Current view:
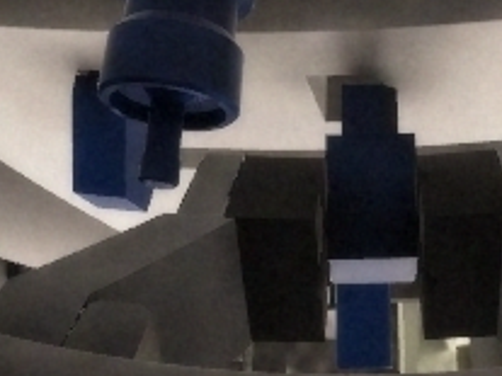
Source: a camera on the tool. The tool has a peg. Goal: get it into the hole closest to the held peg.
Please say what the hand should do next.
Roll the peg 5° anticlockwise, as seen from its back end. Move the peg 2.9 mm to the left and 2.9 mm further from the camera. Then guide it straight in.
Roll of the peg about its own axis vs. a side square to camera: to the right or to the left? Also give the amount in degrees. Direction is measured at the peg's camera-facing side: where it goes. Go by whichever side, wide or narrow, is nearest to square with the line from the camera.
0°
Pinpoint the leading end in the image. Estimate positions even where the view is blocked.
(369, 105)
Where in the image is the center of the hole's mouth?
(350, 100)
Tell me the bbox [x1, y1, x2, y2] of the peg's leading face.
[341, 83, 396, 125]
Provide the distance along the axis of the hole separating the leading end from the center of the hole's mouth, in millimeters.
2.0 mm
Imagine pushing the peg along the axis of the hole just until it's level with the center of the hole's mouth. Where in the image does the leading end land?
(369, 93)
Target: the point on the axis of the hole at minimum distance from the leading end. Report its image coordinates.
(350, 112)
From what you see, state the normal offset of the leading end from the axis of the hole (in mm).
4.1 mm
